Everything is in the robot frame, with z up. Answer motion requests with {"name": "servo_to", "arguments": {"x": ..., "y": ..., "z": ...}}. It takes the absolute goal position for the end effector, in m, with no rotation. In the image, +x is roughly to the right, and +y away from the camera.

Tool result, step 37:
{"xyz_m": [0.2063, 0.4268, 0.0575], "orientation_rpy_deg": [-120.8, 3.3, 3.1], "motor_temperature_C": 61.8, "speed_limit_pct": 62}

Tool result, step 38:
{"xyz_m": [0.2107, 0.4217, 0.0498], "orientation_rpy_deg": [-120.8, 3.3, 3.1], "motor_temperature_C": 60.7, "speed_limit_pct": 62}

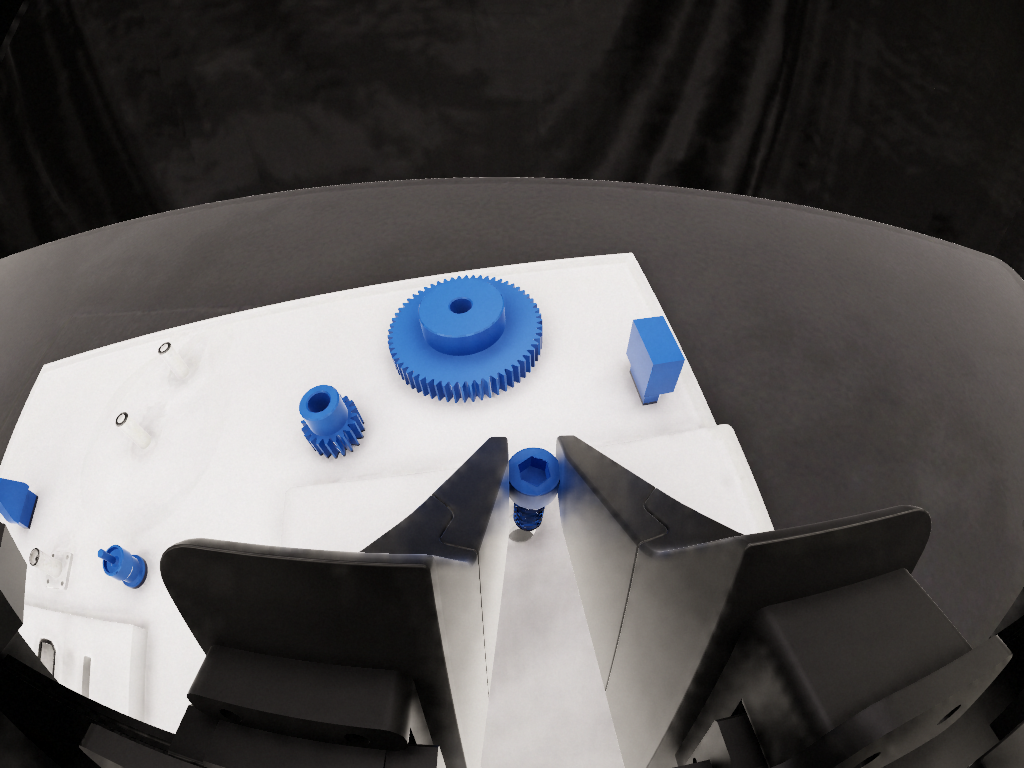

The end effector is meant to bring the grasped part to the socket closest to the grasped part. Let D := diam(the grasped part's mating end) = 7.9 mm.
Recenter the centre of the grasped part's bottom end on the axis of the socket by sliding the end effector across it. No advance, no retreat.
{"name": "servo_to", "arguments": {"x": 0.2083, "y": 0.4216, "z": 0.0498}}
